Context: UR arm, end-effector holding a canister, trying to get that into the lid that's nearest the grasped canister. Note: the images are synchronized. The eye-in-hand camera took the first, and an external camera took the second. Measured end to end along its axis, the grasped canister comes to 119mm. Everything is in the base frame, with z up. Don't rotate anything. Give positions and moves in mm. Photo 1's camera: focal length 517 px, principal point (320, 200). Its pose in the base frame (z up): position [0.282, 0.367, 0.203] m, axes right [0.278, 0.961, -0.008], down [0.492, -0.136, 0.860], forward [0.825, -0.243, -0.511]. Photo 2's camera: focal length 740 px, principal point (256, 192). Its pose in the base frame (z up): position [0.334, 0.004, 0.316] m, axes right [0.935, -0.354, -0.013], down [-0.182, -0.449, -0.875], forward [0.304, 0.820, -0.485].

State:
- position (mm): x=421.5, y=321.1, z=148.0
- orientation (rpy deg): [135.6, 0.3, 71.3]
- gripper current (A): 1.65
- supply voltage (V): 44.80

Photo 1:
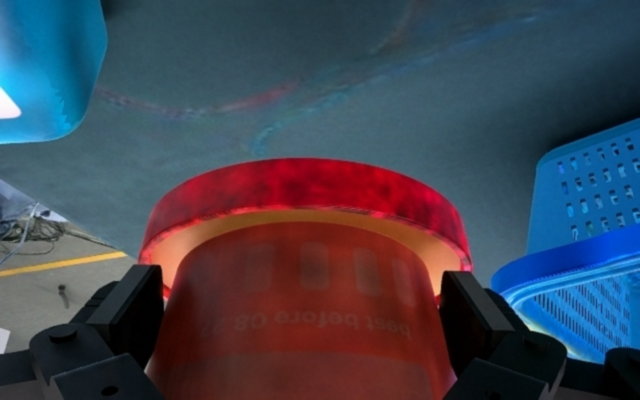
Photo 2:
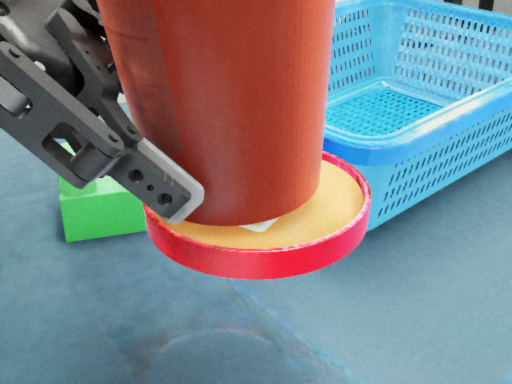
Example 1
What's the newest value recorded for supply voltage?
44.80 V
